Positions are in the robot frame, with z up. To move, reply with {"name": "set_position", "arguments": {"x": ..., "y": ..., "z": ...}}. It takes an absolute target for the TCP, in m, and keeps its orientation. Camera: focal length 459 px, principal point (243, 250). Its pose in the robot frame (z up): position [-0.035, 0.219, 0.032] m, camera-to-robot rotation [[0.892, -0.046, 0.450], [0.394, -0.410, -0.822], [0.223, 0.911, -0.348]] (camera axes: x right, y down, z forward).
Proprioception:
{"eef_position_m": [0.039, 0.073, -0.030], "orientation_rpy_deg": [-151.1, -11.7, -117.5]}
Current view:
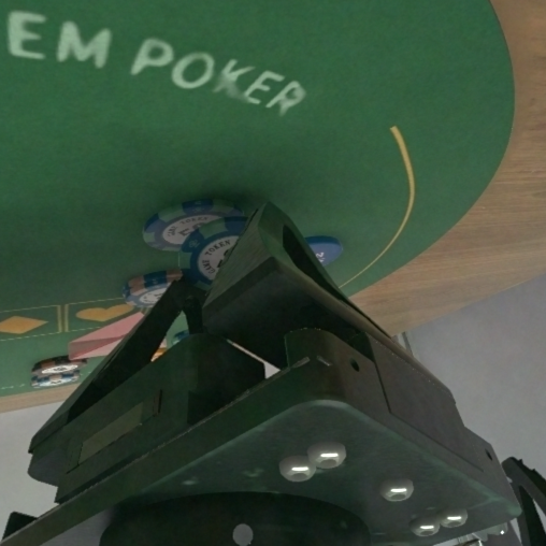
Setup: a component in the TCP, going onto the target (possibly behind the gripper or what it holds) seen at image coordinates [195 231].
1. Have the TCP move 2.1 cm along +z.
{"name": "set_position", "arguments": {"x": 0.039, "y": 0.073, "z": -0.009}}

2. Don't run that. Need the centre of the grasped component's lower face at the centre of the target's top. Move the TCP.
{"name": "set_position", "arguments": {"x": 0.029, "y": 0.068, "z": -0.043}}
